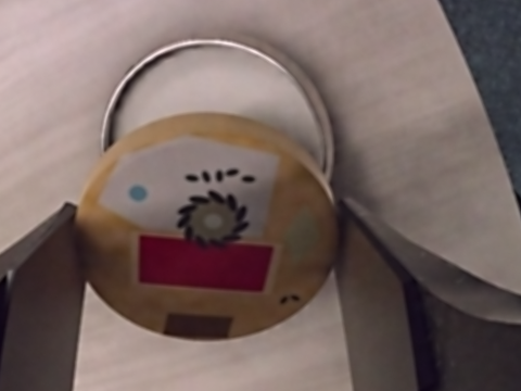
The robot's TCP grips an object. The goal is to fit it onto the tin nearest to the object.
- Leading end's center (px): (206, 230)
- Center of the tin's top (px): (207, 156)
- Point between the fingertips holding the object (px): (205, 197)
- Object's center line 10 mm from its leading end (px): (206, 254)
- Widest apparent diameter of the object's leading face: 257 px
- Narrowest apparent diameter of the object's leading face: 208 px
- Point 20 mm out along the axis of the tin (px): (188, 176)
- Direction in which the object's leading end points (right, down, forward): [0.02, -0.62, 0.78]
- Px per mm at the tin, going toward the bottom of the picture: 3.4
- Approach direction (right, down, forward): [0.26, -0.40, 0.88]
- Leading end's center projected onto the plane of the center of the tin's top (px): (216, 215)

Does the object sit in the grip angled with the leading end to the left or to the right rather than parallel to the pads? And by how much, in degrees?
0 degrees

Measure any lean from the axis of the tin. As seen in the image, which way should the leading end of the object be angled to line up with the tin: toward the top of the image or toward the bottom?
bottom

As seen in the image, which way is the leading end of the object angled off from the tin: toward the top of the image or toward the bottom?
top

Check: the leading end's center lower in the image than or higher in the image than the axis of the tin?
Lower

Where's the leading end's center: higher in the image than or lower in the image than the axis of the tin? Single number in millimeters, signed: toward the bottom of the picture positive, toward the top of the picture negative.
17

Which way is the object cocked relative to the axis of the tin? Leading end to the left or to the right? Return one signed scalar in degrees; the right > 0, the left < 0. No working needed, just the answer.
-13

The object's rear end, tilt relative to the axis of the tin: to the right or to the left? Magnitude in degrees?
Right, 13 degrees
